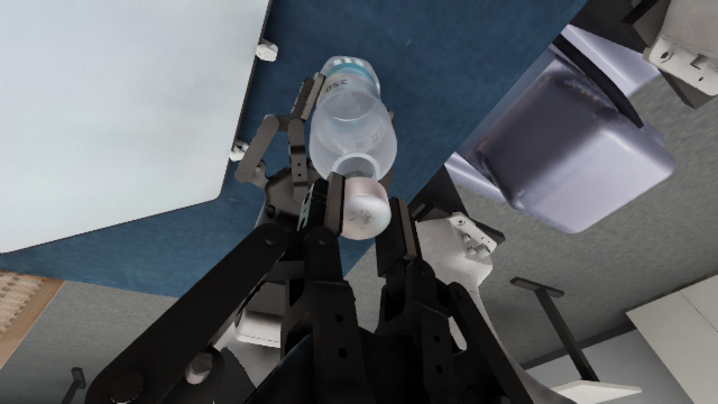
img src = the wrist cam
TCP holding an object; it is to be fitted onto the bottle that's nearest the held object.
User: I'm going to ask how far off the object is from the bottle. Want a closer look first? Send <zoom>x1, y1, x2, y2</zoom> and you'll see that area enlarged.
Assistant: <zoom>290, 110, 440, 260</zoom>
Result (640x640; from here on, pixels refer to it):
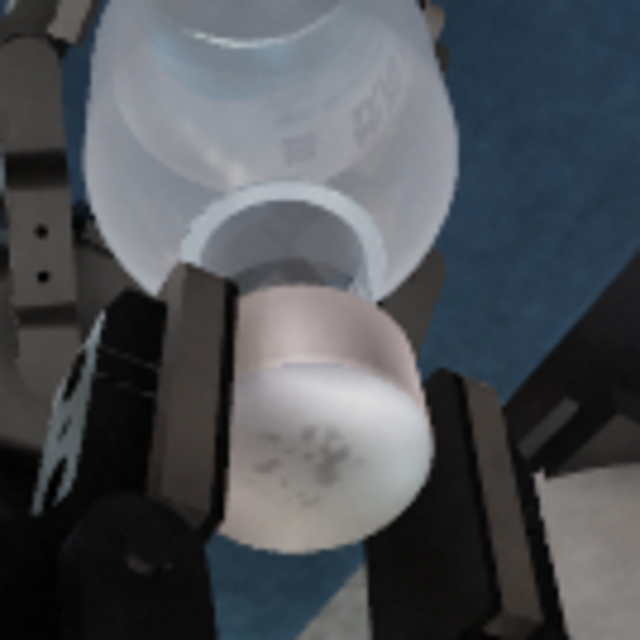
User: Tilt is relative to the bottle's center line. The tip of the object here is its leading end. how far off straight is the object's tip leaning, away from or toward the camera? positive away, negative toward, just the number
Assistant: +5.2°
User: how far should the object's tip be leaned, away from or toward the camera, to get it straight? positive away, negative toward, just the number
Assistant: -5.2°
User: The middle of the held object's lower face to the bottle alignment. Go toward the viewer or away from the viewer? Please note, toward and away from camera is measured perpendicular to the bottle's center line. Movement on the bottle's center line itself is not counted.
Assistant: away
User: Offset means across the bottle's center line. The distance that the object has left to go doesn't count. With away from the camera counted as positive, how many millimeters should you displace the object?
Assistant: 8.9 mm
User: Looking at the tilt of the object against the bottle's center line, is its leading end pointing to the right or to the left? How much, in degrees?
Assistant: left, 0.5 deg
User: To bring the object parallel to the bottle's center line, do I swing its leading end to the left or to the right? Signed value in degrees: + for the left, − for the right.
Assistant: -0.5
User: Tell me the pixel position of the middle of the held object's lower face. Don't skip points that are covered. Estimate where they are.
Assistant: (295, 384)
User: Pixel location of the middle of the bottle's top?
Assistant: (282, 269)
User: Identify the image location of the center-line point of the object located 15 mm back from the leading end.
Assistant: (304, 465)
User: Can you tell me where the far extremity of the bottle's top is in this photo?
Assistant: (290, 346)
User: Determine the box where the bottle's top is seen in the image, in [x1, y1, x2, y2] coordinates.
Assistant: [178, 182, 384, 346]
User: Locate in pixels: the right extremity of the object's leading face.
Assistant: (415, 371)
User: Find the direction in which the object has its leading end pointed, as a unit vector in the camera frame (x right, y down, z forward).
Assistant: [-0.07, -0.63, 0.78]
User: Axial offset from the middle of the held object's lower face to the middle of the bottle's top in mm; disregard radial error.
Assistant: 34.3 mm
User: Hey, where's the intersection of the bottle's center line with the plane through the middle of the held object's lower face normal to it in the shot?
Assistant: (298, 434)
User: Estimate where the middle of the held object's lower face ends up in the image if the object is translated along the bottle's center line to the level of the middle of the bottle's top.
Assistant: (278, 220)
